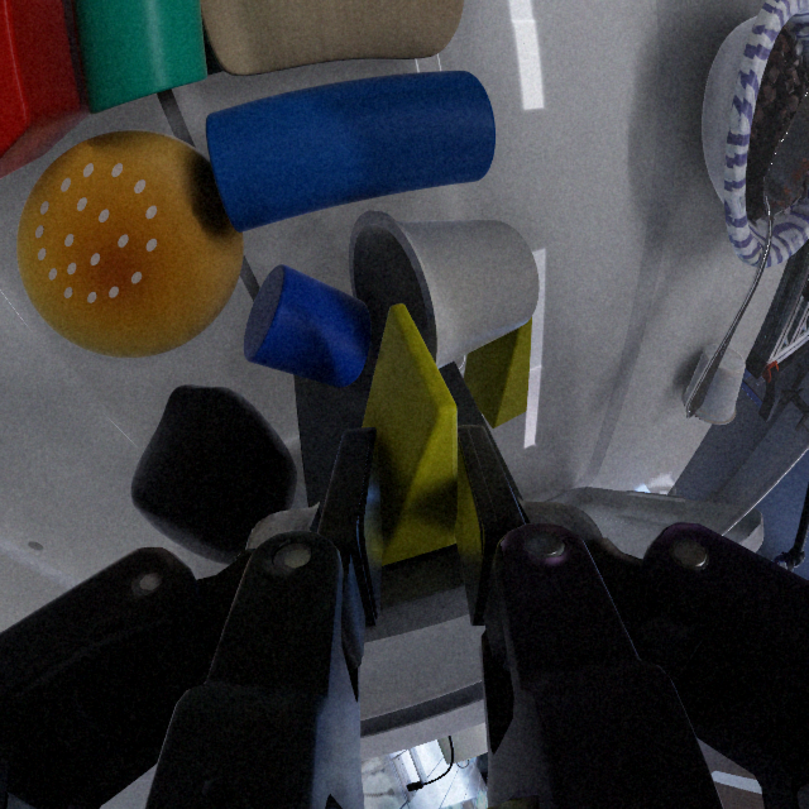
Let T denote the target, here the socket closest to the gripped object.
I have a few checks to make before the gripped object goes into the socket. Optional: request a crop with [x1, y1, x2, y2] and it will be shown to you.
[230, 390, 540, 700]
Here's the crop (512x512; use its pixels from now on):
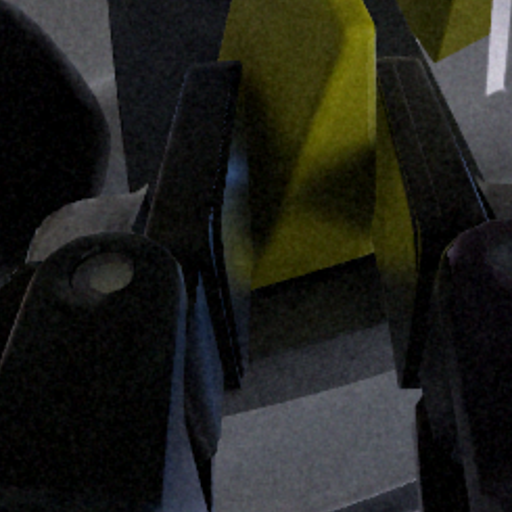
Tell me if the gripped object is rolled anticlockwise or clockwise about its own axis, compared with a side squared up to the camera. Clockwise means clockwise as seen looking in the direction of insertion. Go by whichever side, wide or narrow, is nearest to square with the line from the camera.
Anticlockwise
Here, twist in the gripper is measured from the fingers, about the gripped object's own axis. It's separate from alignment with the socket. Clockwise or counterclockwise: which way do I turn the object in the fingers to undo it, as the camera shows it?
clockwise
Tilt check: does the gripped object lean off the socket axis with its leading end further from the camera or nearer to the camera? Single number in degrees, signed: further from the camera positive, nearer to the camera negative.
-2
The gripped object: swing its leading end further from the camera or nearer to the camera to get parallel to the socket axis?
Further
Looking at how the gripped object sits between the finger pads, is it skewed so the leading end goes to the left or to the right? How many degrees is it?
Right, 6°
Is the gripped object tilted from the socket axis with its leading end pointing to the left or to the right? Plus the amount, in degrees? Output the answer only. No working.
Left, 1°
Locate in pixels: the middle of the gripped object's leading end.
(283, 187)
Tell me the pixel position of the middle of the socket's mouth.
(300, 188)
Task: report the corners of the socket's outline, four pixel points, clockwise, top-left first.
(214, 126), (337, 90), (400, 257), (256, 300)
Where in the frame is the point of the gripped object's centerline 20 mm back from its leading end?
(262, 111)
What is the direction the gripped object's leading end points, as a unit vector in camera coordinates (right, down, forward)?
[0.13, 0.68, 0.73]
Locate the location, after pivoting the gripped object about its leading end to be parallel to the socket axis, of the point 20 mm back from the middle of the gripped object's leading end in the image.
(262, 115)
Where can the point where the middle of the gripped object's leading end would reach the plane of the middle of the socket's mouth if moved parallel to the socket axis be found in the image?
(284, 191)
